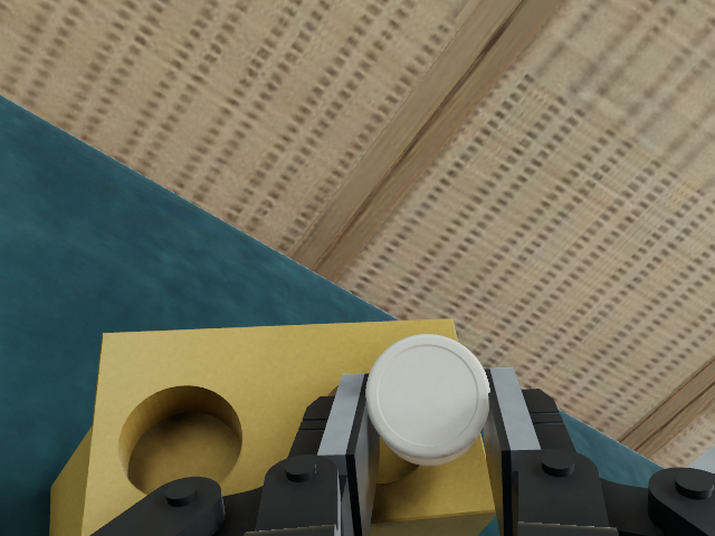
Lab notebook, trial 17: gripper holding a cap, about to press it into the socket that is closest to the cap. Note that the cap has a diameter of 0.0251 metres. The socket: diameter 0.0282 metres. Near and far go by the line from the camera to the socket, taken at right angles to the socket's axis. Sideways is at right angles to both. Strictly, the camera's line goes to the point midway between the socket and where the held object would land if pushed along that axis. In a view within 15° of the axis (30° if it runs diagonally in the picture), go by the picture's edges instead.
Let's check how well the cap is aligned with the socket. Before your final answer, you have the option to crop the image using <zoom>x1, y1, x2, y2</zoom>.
<zoom>230, 180, 570, 520</zoom>
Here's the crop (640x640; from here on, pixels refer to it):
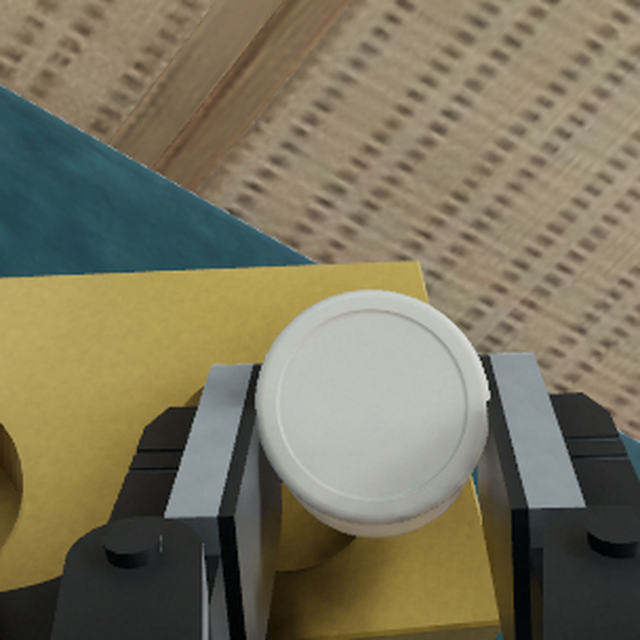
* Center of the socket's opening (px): [272, 464]
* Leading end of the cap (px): [374, 434]
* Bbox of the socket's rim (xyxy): [164, 367, 378, 571]
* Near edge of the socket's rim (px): [229, 559]
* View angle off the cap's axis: 7.5°
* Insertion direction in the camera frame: [-0.13, 0.60, 0.79]
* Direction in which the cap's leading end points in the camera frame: [0.11, 0.33, 0.94]
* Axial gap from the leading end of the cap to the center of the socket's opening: 9 mm
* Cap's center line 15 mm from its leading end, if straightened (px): [401, 380]
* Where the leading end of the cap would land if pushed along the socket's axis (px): [359, 465]
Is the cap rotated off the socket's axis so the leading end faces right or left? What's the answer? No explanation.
Right
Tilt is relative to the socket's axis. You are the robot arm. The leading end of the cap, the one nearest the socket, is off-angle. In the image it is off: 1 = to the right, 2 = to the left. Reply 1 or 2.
1
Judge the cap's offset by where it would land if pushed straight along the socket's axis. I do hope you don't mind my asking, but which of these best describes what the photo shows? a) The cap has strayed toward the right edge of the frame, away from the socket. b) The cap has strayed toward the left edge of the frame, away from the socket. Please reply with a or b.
a
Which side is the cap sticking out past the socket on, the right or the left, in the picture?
right
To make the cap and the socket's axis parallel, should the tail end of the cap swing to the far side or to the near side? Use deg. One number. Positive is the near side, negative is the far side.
-21.4
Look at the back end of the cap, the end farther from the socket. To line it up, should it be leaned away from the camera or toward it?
Away
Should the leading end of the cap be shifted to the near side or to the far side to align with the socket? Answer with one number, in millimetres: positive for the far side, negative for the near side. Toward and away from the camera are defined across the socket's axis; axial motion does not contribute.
-5
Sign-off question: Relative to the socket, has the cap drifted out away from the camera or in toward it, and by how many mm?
Out away from the camera, 5 mm
